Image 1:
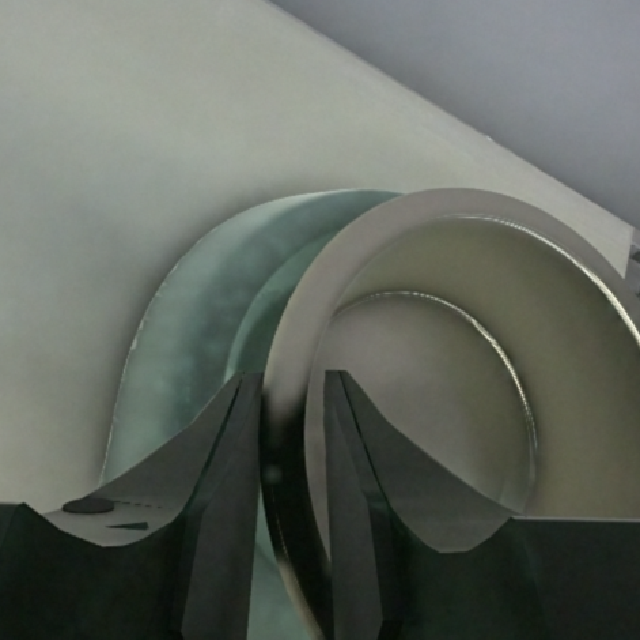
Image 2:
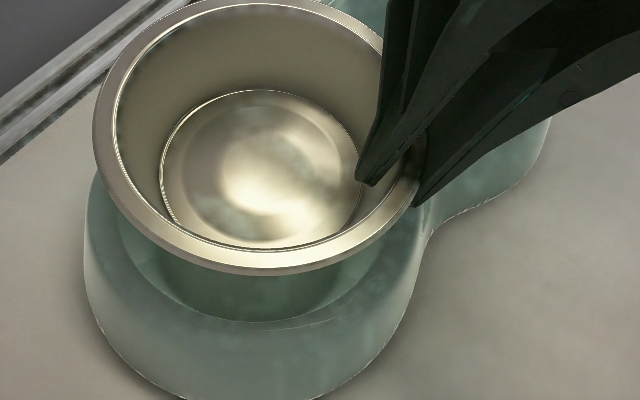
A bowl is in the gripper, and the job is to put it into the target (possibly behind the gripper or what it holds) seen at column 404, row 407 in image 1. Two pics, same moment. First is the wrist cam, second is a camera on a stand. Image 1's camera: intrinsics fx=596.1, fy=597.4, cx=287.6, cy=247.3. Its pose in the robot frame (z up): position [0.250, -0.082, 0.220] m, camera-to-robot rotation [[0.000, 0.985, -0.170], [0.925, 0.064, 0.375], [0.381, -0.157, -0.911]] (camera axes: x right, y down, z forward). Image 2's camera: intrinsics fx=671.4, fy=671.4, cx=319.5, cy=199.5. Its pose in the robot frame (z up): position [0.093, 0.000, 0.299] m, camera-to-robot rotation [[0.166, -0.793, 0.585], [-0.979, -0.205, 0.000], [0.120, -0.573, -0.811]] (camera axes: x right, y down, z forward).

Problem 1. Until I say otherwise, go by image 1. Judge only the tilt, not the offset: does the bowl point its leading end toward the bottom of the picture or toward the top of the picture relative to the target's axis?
down
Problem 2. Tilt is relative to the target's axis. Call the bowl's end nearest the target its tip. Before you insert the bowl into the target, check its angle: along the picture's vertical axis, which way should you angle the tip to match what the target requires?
Up
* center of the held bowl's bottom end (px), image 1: (415, 438)
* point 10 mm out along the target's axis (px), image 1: (422, 410)
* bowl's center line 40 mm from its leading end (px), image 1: (505, 437)
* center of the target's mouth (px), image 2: (255, 195)
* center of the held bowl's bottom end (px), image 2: (263, 170)
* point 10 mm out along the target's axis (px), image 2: (256, 182)
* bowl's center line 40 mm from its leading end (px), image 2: (265, 120)
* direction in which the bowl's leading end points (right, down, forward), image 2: [-0.10, 0.47, 0.88]
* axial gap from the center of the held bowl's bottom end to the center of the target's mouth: 0.8 cm
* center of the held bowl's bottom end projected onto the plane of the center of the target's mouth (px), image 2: (262, 181)
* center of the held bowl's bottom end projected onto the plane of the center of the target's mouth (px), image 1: (401, 435)
